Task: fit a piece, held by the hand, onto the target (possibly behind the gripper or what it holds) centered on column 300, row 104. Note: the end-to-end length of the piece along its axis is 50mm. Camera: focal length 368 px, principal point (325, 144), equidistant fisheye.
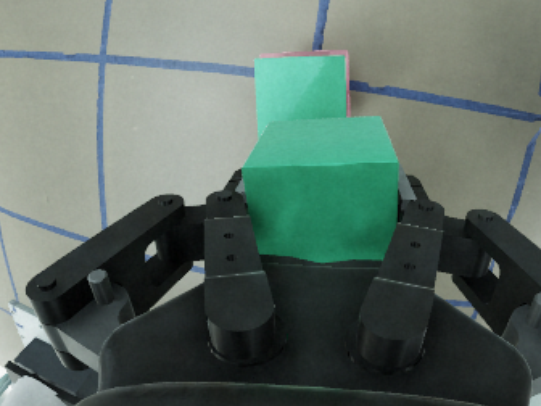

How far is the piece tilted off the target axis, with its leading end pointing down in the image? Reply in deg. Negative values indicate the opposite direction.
-7
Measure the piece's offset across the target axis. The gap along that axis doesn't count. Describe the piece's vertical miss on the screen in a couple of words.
Too far down
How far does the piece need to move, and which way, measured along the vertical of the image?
25.2 mm toward the top
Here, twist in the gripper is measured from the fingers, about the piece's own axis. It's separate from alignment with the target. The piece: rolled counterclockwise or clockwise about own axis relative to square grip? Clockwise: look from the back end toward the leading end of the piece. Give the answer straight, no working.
counterclockwise
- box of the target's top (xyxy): [253, 54, 347, 151]
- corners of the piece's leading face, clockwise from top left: (268, 121), (380, 115), (381, 210), (280, 214)
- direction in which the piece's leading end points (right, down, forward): [0.03, -0.35, 0.94]
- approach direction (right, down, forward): [0.03, -0.23, 0.97]
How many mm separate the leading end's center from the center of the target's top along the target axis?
Hard to tell when looking along the axis: roughly 26 to 46 mm. A look from the side would settle it.
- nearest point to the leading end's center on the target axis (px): (293, 112)
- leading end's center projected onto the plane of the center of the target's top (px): (329, 151)
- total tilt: 7 degrees
